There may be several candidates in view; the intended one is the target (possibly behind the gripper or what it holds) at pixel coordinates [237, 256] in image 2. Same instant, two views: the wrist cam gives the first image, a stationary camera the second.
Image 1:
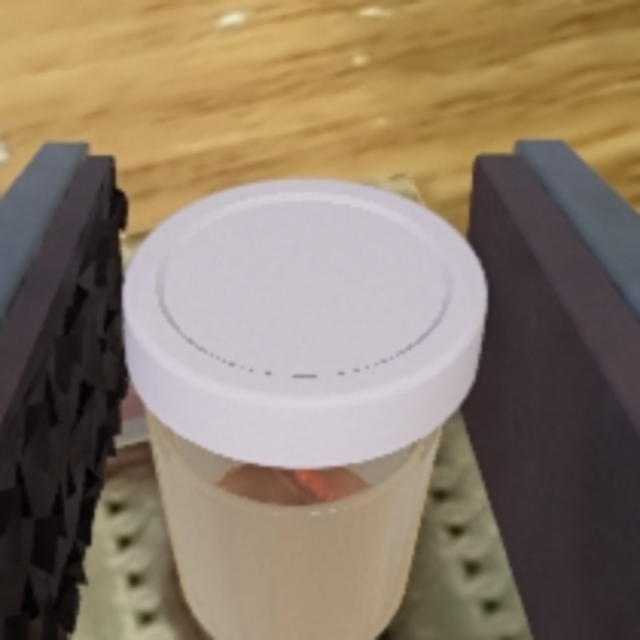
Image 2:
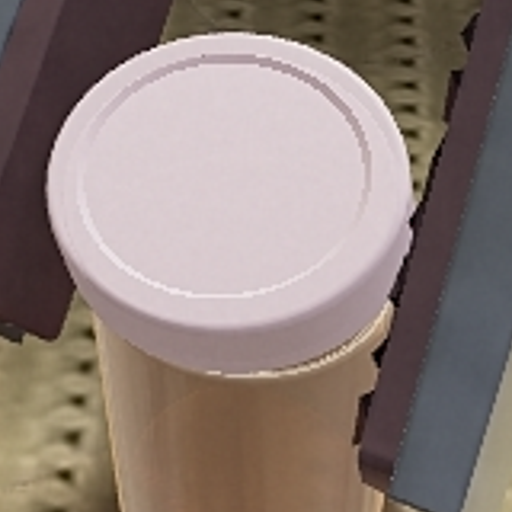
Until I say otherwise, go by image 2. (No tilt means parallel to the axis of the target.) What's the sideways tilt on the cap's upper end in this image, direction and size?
Left, 6°
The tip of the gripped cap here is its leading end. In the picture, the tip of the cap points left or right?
right
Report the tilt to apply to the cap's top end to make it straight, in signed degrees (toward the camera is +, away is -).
-13°
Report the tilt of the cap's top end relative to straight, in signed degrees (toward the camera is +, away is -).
+13°
